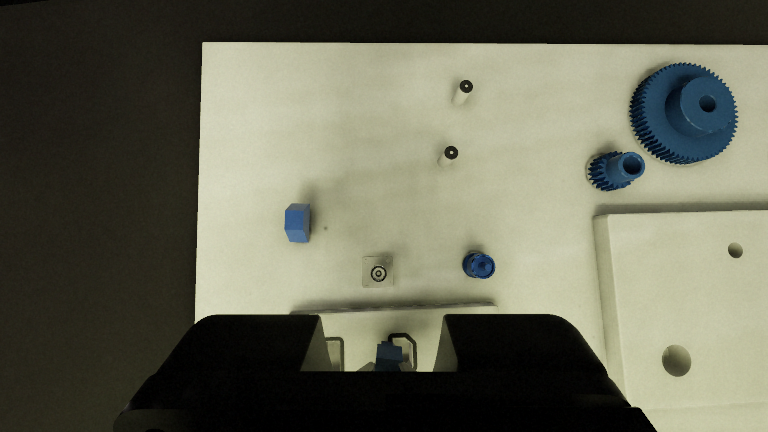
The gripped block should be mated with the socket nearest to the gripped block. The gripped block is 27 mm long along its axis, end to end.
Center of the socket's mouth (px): (402, 356)
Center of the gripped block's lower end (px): (387, 357)
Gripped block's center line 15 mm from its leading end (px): (387, 370)
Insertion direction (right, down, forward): [-0.06, 0.11, 0.99]
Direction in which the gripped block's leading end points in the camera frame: [0.01, 0.01, 1.00]
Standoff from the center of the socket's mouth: 3.3 mm
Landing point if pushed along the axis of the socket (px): (386, 355)

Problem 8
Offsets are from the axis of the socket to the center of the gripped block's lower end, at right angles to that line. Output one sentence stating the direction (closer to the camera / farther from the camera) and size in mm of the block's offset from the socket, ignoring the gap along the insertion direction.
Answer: The block is 3.0 mm closer to the camera.

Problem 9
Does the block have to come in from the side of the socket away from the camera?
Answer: No

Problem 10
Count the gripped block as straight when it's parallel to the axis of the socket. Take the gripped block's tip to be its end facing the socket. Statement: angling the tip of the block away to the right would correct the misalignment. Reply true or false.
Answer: false
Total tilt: 7 deg
